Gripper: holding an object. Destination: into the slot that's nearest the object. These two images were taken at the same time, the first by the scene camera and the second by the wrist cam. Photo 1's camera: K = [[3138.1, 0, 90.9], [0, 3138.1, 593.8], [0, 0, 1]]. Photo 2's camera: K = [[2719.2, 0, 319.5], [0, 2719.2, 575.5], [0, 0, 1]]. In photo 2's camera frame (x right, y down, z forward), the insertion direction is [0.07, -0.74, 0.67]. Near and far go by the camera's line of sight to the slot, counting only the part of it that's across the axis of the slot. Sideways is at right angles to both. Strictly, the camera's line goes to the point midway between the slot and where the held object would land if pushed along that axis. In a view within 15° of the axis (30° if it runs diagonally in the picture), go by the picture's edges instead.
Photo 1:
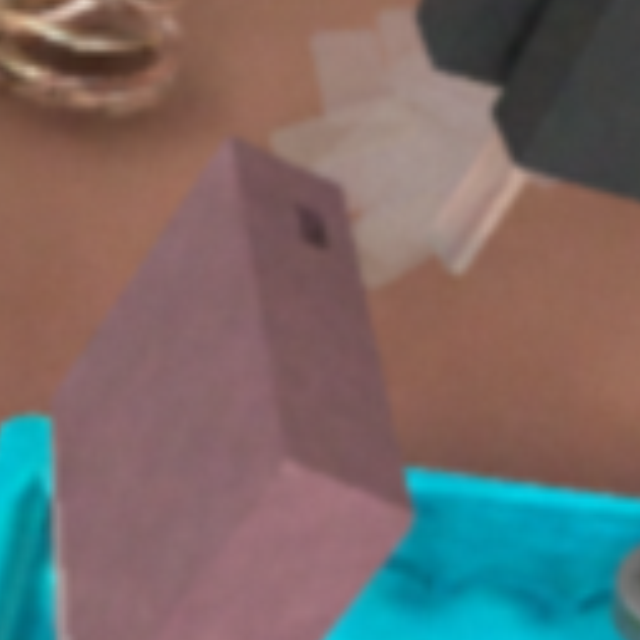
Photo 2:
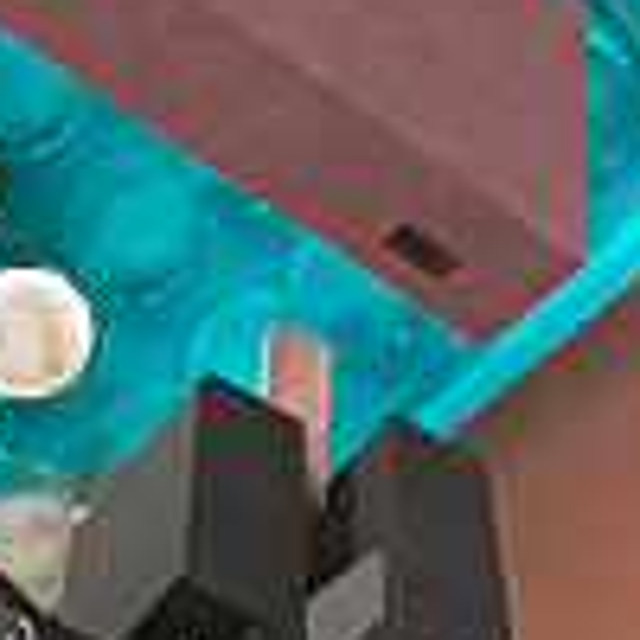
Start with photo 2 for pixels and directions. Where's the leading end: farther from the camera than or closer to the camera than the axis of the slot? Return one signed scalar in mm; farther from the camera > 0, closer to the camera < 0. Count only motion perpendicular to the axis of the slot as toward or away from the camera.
4.8
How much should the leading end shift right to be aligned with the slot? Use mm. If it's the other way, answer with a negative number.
7.5
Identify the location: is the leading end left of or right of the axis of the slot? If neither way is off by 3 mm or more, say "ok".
Left
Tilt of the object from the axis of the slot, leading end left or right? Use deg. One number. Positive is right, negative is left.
-2
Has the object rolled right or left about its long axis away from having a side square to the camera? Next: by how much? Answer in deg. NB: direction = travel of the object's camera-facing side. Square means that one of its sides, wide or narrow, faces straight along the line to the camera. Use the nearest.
Unclear from this view: probably between 3° right and 33° right. I'd look again from closer, or from another side.
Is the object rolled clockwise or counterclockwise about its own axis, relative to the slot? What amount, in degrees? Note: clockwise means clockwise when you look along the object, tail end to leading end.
Unclear from this view: probably between 8° counterclockwise and 38° counterclockwise. I'd look again from closer, or from another side.
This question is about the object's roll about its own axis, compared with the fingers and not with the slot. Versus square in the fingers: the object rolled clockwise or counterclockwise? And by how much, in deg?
Unclear from this view: somewhere between 9° clockwise and 21° counterclockwise. I'd look again from closer, or from another side.
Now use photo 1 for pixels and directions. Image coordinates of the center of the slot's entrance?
(312, 227)
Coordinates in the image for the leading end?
(443, 256)
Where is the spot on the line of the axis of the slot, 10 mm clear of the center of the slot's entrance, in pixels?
(387, 120)
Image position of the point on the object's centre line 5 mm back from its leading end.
(479, 202)
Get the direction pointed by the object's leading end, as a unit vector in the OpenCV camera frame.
[-0.45, 0.71, 0.54]
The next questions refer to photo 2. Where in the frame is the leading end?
(298, 339)
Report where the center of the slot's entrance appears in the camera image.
(423, 252)
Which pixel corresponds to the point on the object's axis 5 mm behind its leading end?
(294, 391)
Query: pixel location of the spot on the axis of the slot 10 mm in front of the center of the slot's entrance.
(416, 360)
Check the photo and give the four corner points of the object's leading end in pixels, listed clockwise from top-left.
(272, 320), (333, 341), (324, 357), (263, 337)
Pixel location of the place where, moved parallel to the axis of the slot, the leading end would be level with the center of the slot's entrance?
(302, 298)
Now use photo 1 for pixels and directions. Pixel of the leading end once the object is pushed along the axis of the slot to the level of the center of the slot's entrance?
(414, 296)
